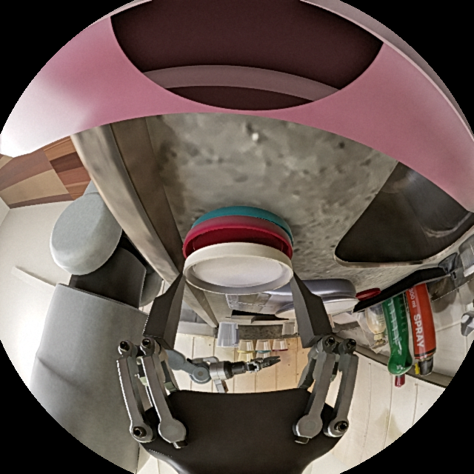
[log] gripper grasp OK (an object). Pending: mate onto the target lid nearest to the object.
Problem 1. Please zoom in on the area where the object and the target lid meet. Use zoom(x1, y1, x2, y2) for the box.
zoom(150, 150, 350, 350)
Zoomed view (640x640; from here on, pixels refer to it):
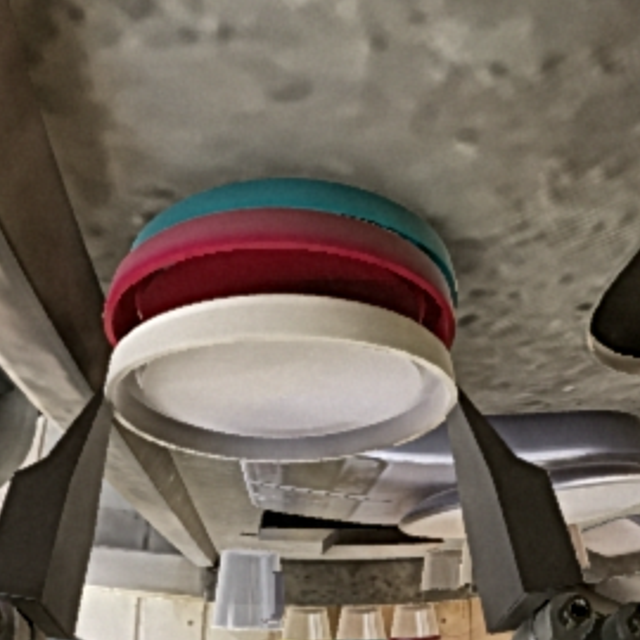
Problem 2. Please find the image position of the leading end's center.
[281, 382]
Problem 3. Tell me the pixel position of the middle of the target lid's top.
[279, 347]
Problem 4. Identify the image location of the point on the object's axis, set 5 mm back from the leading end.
[281, 401]
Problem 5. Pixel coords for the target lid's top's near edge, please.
[281, 240]
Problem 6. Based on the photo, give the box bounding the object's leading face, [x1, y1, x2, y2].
[112, 292, 449, 433]
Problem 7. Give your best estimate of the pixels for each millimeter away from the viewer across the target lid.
1.9
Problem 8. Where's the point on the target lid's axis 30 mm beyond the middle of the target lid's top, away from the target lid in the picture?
[275, 474]
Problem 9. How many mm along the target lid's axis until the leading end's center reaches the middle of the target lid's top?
5 mm
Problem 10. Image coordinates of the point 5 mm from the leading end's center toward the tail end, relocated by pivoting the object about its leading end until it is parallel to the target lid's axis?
[280, 401]
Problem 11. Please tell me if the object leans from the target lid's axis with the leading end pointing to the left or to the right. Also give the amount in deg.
Left, 1 deg
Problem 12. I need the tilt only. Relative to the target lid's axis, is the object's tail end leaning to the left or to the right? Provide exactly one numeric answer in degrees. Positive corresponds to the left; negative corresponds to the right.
-1
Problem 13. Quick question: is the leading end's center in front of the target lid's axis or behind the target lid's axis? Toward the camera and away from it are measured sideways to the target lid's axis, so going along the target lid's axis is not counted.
Behind
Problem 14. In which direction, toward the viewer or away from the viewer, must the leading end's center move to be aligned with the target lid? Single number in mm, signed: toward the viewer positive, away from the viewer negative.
8
